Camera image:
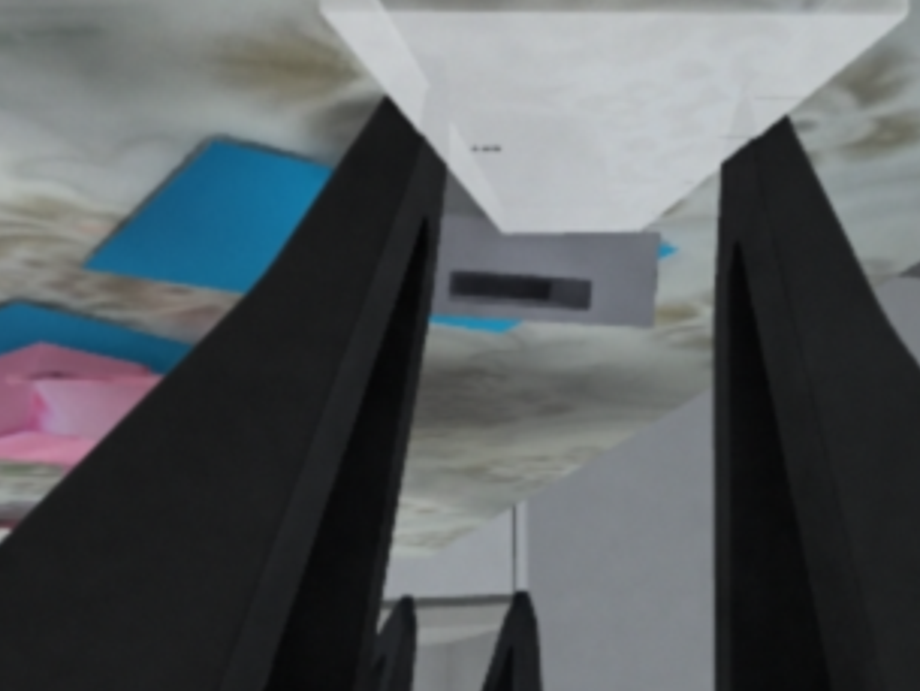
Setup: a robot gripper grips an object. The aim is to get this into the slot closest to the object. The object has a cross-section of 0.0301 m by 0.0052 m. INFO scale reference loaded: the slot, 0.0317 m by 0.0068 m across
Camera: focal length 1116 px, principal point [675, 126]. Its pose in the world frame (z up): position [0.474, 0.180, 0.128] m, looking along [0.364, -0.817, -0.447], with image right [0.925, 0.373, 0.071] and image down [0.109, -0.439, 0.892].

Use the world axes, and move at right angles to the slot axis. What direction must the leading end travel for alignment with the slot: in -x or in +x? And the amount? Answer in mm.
-x, 8.4 mm
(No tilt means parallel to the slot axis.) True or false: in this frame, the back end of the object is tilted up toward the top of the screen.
True
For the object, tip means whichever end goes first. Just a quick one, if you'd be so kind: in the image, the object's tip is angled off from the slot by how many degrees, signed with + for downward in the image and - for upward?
+2.1°
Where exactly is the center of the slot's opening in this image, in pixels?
[521, 290]
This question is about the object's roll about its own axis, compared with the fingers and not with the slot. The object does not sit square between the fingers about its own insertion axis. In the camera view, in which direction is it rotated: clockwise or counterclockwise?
Counterclockwise
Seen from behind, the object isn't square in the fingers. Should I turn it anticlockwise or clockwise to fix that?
clockwise
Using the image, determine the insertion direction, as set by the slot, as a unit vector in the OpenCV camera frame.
[-0.37, 0.08, 0.92]
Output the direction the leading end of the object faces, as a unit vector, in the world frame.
[0.28, -0.91, -0.31]
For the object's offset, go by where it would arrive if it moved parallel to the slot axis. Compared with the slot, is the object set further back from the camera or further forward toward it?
Further back
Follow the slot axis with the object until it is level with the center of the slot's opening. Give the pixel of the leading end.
[565, 220]
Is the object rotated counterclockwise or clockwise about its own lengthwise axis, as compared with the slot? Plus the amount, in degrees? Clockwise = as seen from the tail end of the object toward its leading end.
counterclockwise, 5.1 degrees
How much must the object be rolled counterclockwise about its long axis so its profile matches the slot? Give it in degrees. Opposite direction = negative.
-5.1
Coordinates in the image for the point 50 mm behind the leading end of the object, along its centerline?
[575, 201]
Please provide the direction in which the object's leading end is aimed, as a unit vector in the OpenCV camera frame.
[-0.10, 0.15, 0.98]
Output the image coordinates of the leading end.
[571, 220]
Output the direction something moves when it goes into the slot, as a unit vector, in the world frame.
[0.00, -0.93, -0.37]
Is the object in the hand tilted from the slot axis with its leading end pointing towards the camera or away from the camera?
away
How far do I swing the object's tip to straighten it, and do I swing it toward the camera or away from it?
16.2°, toward the camera
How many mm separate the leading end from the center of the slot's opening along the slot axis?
Unclear when looking along the axis: about 0 to 16 mm. A look from the side would settle it.
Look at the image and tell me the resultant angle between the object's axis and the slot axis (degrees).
16.3 degrees
